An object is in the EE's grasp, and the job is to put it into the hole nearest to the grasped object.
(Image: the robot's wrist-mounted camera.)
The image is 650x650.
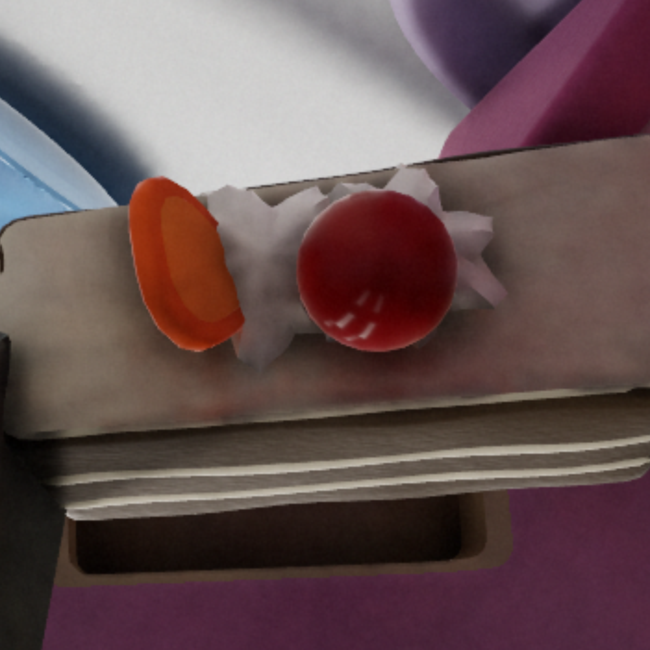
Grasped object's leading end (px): (345, 394)
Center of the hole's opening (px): (278, 480)
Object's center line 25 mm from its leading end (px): (346, 323)
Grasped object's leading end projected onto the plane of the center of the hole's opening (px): (292, 454)

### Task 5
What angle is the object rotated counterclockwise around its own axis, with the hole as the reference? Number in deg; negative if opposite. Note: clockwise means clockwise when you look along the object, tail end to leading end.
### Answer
1

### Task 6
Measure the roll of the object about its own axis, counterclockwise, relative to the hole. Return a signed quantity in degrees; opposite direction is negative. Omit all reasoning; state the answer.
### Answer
1

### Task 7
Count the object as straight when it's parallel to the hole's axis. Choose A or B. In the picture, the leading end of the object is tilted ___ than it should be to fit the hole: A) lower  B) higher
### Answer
A

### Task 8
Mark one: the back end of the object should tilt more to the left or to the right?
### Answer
right

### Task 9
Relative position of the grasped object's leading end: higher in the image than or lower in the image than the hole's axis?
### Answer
Higher

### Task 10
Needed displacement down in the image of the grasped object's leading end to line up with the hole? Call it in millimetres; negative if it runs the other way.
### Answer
4.3
